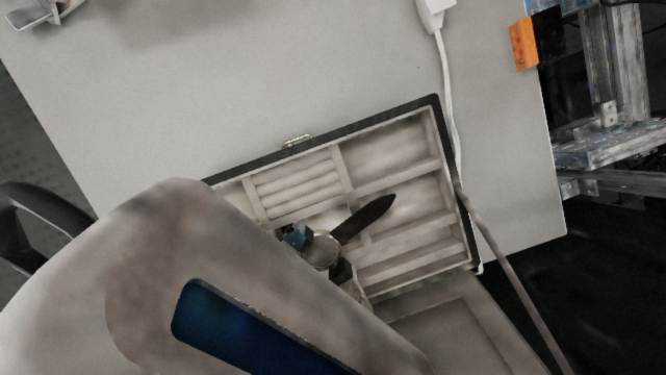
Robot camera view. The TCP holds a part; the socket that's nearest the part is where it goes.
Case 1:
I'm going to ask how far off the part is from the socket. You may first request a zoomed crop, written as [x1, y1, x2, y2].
[260, 120, 450, 310]
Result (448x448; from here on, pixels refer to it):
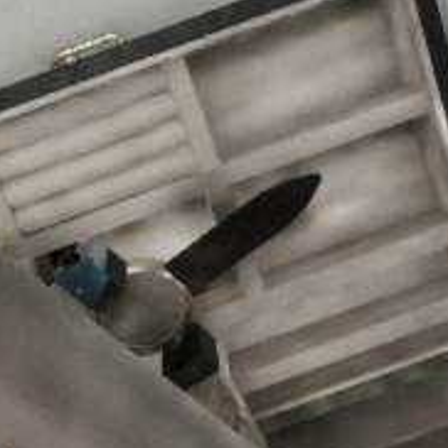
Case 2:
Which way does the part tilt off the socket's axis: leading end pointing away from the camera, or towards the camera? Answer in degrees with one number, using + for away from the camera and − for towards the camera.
-15
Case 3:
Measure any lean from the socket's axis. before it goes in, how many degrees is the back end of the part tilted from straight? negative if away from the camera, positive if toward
-15°
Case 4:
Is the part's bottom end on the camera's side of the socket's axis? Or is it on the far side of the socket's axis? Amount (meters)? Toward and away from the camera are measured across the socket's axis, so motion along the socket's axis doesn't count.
far side, 0.0009 m
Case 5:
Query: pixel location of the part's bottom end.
(141, 294)
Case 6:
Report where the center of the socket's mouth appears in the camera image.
(141, 279)
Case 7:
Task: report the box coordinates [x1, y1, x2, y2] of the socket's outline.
[31, 193, 246, 361]
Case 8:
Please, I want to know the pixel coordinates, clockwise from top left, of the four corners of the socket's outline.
(31, 258), (208, 193), (246, 299), (77, 361)
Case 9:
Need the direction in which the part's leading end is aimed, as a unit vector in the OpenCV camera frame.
[-0.05, -0.41, 0.91]
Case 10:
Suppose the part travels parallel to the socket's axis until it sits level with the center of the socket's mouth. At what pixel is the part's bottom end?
(142, 281)
